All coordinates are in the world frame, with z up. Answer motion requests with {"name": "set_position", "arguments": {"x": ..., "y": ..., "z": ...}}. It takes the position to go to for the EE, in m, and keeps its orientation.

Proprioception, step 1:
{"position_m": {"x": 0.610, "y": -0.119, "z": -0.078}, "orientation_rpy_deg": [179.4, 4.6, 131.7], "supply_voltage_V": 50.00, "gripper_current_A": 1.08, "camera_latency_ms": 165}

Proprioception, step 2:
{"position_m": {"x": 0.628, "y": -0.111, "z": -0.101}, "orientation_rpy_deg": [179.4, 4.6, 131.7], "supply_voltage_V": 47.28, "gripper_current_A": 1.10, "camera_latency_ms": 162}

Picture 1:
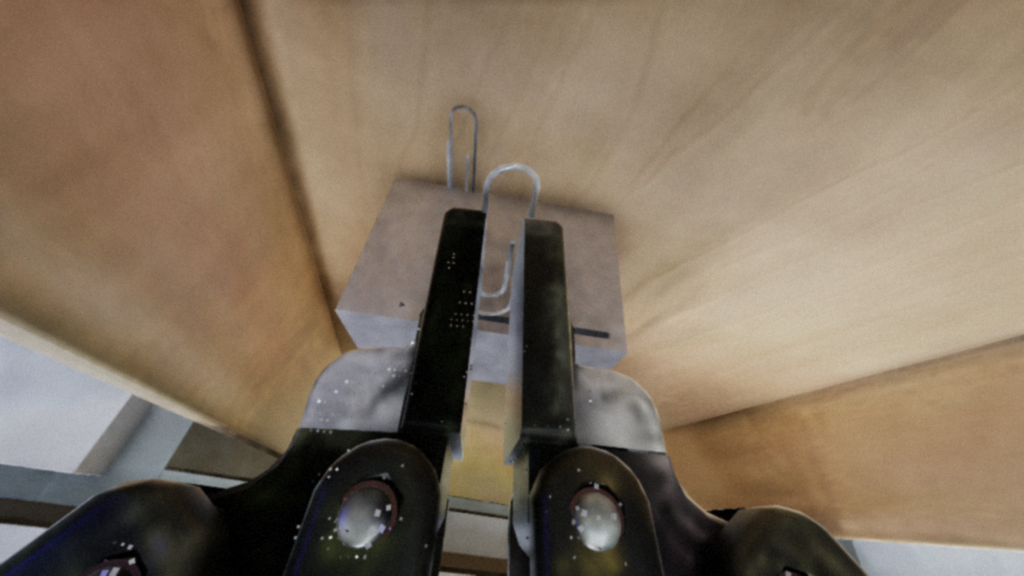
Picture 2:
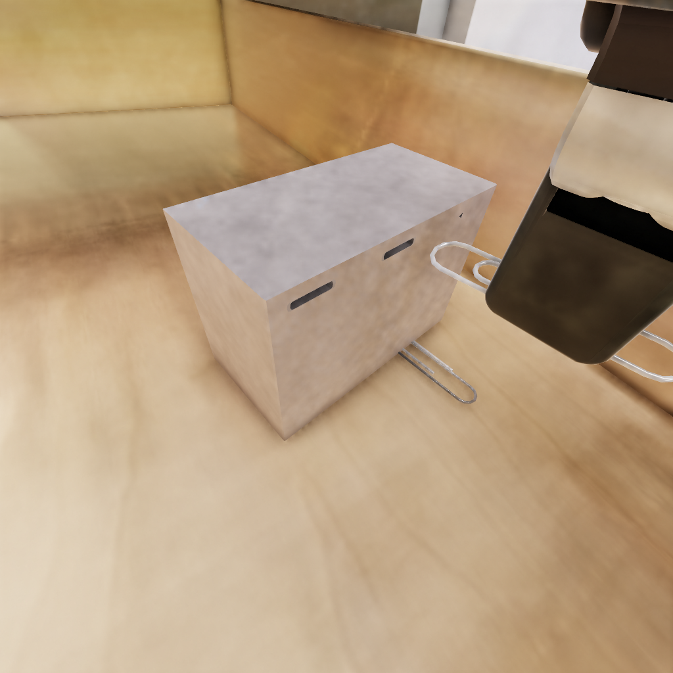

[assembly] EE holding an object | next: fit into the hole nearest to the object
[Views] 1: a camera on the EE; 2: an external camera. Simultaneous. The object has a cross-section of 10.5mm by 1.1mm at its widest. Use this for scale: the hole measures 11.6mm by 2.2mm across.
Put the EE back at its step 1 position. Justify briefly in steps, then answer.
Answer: Now at {"x": 0.628, "y": -0.111, "z": -0.101}
Move by {"x": -0.018, "y": -0.008, "z": 0.023}
x: 0.628 - 0.018 = 0.610
y: -0.111 - 0.008 = -0.119
z: -0.101 + 0.023 = -0.078
Final answer: {"name": "set_position", "arguments": {"x": 0.610, "y": -0.119, "z": -0.078}}
